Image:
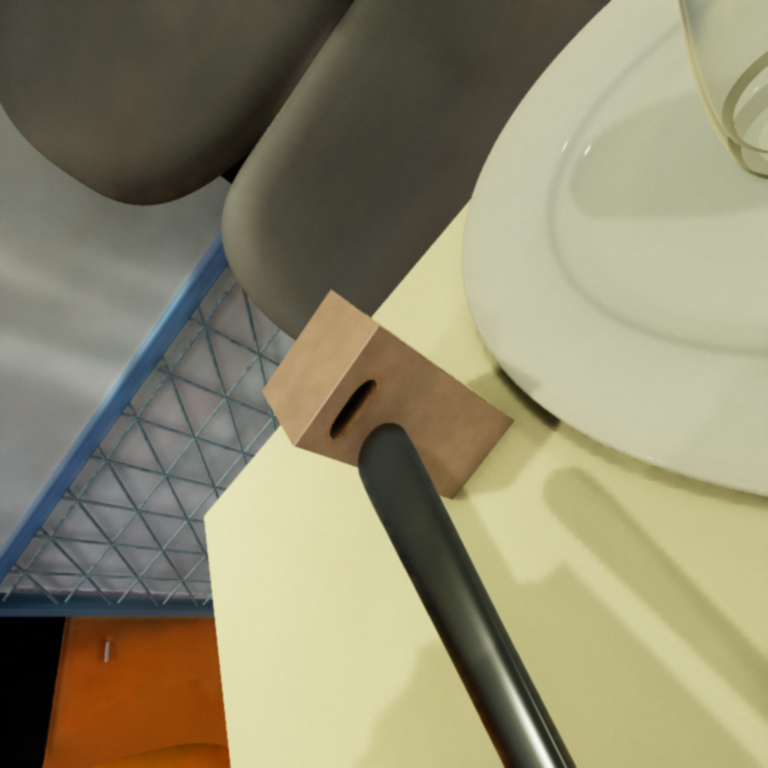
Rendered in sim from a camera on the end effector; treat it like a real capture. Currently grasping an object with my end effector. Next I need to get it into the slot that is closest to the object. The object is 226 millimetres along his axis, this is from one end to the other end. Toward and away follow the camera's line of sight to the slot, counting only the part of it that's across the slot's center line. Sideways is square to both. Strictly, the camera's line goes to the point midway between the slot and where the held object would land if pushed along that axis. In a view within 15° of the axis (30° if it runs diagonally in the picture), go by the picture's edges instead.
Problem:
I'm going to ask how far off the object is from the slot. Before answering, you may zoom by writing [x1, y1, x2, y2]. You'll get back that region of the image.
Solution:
[250, 350, 590, 690]
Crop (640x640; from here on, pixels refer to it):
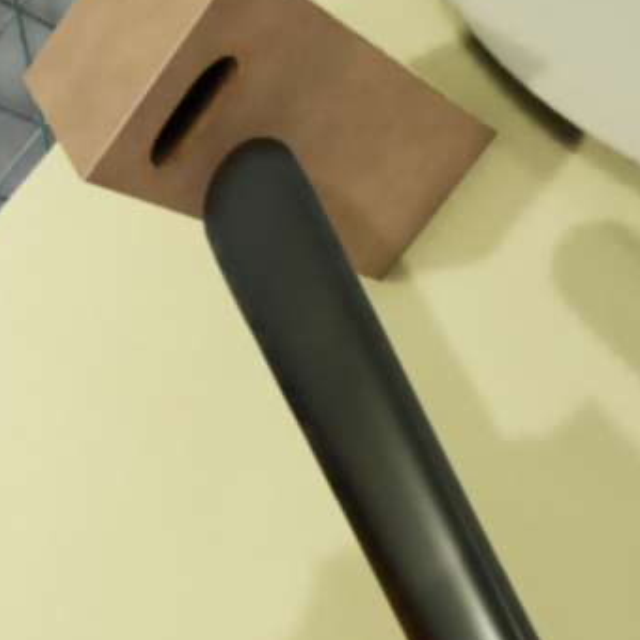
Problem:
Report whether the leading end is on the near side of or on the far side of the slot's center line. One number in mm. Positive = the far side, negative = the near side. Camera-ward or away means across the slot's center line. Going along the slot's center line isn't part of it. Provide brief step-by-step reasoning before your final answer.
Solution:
Leading end at [228, 156], slot at [194, 112]
Gap along the axis ≈ 11.8 mm
Pushed straight in, it lands at [197, 119]
Its miss has a component of 7.3 px to the far side
Scale that way ≈ 4.11 px/mm
Offset = 7.3 / 4.11 = 1.8 mm
Final answer: 1.8
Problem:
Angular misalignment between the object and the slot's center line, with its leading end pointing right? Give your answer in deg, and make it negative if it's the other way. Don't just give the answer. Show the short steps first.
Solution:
Leading end at [228, 156]
50 mm back along its center line: [363, 416]
If it were straight, that would be at [420, 383]
The difference has a component of 65.3 px left
At about 8.39 px/mm, that's 65.3 / 8.39 = 7.8 mm
Its back end leans asin(7.8 / 50) = 9° that way, so its leading end points right
Final answer: 9
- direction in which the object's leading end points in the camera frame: [-0.35, -0.53, 0.77]
